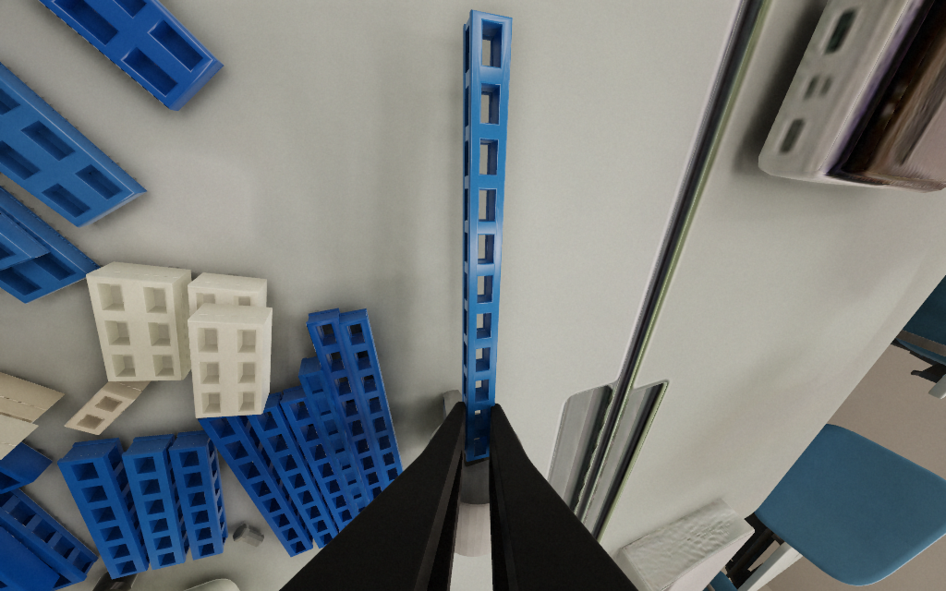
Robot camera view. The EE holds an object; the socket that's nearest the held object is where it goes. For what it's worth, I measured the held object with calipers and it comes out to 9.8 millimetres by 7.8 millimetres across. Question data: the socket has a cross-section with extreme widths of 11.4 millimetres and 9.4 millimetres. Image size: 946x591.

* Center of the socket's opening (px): (475, 451)
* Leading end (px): (476, 450)
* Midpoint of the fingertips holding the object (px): (478, 415)
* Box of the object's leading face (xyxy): [461, 439, 492, 462]
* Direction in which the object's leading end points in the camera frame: [-0.01, 0.95, 0.32]
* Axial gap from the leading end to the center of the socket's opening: 4 mm
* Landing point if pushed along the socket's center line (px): (476, 458)
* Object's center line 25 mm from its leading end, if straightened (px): (480, 401)
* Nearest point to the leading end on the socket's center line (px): (476, 444)

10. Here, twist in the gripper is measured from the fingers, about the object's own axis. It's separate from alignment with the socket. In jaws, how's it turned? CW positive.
-19°

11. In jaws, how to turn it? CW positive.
+19°

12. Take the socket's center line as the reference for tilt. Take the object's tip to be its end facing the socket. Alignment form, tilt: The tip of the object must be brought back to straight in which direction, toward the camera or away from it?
The tip must be brought back 7° away from the camera.

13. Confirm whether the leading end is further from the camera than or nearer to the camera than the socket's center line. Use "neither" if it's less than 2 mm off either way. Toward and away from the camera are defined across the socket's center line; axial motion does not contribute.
Nearer

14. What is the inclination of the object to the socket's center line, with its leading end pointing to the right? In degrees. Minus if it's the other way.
2

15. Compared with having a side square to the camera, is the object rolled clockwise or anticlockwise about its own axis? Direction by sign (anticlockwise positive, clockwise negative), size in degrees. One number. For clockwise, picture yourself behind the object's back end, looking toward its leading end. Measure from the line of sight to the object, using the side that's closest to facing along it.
18
